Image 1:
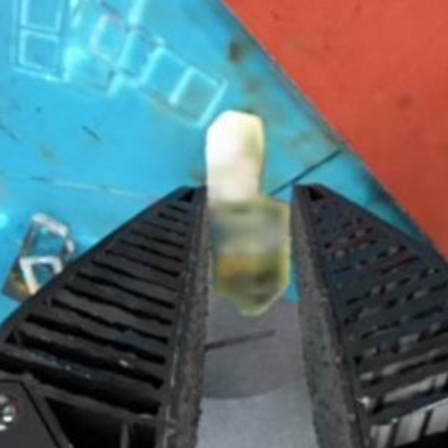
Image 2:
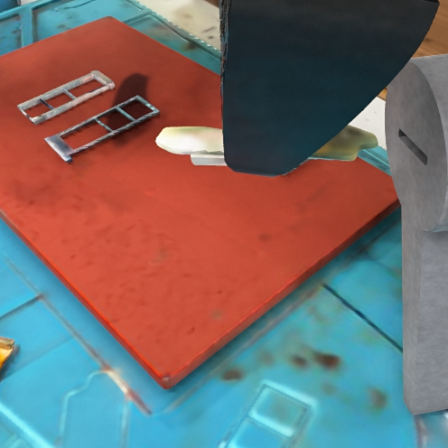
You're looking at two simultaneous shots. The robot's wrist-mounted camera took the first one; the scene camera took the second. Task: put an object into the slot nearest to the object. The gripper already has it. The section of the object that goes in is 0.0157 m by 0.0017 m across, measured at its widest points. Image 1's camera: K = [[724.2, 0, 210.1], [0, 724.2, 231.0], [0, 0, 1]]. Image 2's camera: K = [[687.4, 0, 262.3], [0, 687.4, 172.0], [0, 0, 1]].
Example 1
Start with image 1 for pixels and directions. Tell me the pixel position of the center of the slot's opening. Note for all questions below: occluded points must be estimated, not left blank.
(237, 340)
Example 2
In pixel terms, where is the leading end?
(254, 314)
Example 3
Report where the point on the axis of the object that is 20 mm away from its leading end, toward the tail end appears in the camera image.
(242, 234)
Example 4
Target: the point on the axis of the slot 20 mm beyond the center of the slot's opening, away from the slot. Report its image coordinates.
(223, 258)
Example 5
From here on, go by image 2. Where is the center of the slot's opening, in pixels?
(412, 146)
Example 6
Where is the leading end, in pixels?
(377, 139)
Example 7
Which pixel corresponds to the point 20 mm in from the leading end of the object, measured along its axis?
(283, 142)
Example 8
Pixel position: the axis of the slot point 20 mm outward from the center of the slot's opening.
(316, 159)
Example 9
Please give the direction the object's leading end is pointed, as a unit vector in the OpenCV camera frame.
[0.98, -0.04, 0.19]
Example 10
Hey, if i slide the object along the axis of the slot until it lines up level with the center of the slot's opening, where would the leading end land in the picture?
(404, 135)
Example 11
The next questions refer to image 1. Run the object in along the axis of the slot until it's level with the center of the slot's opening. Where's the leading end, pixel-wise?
(258, 337)
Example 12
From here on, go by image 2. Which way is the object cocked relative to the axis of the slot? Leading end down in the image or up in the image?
down
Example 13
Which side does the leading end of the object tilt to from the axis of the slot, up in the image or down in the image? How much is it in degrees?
5° down
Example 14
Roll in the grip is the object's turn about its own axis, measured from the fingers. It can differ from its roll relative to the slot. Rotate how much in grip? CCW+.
-3°
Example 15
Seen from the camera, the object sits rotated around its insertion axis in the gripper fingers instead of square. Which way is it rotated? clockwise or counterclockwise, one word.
counterclockwise
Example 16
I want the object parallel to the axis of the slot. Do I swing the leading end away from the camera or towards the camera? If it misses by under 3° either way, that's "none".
towards
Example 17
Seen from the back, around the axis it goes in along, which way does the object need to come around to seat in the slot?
Counterclockwise
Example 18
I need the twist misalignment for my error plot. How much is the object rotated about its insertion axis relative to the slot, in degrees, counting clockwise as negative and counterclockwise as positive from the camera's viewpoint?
-8°
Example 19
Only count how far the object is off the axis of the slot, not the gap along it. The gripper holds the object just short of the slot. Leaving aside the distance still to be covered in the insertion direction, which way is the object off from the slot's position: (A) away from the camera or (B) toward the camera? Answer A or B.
A
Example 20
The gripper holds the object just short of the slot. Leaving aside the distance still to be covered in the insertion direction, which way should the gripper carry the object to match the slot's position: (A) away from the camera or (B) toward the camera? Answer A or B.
B
